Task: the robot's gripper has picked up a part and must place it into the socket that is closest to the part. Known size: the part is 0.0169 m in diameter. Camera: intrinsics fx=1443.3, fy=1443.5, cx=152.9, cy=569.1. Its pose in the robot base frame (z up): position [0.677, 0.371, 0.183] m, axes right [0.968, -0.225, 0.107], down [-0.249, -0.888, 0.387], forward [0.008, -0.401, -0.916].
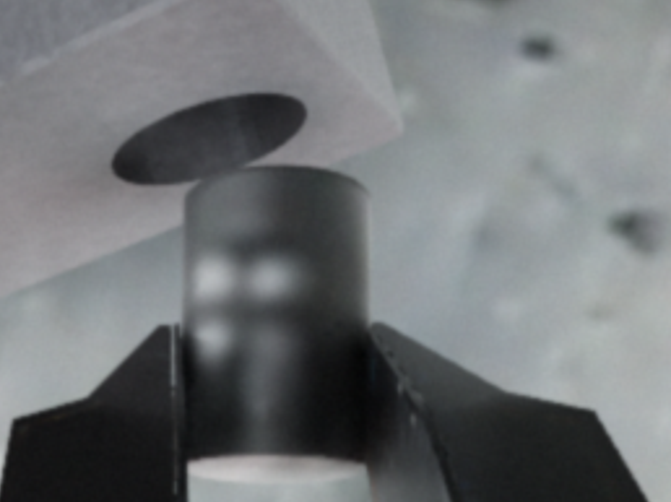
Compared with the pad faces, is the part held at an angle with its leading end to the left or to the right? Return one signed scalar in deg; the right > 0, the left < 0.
2
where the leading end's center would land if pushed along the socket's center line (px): (256, 120)
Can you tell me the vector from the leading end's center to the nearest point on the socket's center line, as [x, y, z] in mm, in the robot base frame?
[-4.4, -1.1, -1.9]
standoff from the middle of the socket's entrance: 7.2 mm
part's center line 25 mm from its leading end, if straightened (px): (349, 459)
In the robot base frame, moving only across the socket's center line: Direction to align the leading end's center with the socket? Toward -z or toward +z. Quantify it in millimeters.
-z, 1.9 mm
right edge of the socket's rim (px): (307, 111)
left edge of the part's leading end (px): (184, 198)
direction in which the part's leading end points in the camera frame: [0.02, -1.00, 0.07]
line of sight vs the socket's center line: 69 degrees
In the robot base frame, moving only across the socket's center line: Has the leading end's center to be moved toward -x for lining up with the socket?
yes
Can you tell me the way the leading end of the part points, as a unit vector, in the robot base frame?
[0.27, 0.85, -0.45]
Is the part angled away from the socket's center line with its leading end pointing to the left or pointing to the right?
right
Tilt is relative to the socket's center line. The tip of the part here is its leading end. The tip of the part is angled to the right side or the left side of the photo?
It is angled to the right side.
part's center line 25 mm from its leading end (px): (273, 469)
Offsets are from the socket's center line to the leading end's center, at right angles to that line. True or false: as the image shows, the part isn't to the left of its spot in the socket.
True
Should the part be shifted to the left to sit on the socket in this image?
Yes
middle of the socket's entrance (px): (209, 142)
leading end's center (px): (277, 195)
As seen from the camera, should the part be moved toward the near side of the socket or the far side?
far
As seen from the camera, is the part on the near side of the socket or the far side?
near
